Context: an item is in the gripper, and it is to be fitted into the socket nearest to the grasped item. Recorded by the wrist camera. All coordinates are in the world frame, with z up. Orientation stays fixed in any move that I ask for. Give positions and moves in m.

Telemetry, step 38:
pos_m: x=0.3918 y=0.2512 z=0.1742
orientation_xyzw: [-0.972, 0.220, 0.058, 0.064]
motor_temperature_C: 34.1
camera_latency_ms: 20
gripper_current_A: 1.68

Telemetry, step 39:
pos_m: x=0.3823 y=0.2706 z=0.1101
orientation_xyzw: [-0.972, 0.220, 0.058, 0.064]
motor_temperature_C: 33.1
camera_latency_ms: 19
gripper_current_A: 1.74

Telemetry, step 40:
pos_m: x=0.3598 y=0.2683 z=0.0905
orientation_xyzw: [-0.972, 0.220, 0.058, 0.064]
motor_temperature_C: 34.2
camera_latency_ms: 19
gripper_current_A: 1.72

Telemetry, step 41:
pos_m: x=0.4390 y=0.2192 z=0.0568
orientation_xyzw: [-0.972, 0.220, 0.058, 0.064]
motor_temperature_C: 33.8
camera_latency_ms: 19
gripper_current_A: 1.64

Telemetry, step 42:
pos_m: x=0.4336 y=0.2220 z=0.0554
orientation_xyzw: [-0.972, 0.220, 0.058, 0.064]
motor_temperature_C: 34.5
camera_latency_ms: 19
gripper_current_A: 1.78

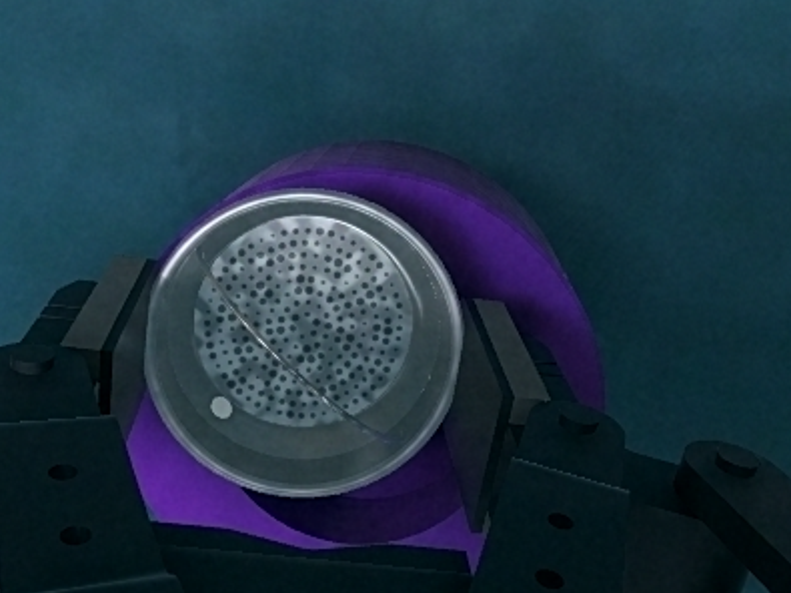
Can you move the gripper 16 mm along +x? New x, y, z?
x=0.4496 y=0.2220 z=0.0554
